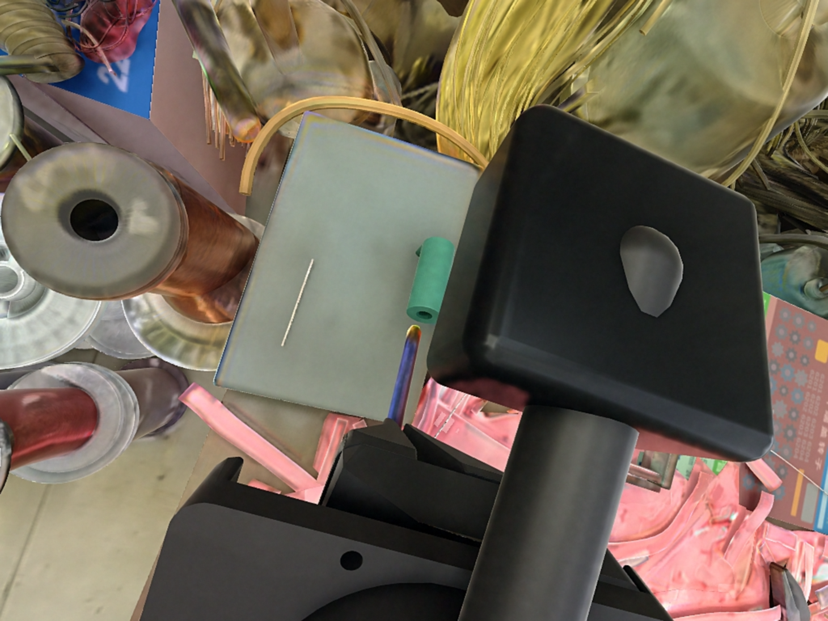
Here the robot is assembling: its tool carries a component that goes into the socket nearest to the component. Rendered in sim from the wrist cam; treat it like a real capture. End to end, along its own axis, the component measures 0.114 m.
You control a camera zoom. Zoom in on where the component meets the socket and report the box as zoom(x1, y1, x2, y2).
zoom(370, 300, 470, 400)
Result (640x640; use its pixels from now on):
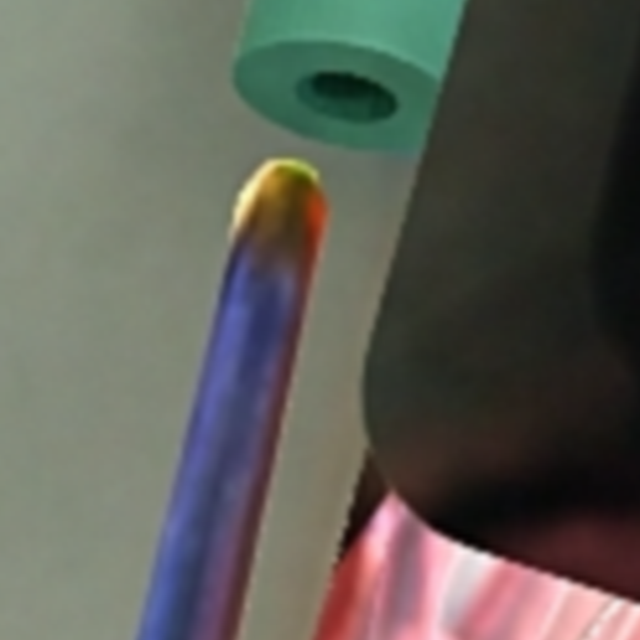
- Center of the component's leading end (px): (290, 174)
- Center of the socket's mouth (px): (346, 97)
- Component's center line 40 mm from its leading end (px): (204, 562)
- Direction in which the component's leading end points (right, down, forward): [0.19, -0.80, 0.57]
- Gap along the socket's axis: 7 mm
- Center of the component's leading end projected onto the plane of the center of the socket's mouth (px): (305, 106)
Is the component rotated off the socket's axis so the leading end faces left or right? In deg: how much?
Left, 0.2 degrees
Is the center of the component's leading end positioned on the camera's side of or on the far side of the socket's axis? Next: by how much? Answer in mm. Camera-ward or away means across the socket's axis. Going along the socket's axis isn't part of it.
Far side, 4 mm
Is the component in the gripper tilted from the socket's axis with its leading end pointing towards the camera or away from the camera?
Away
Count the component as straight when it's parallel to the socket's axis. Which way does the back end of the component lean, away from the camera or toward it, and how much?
Toward the camera, 7.8 degrees.
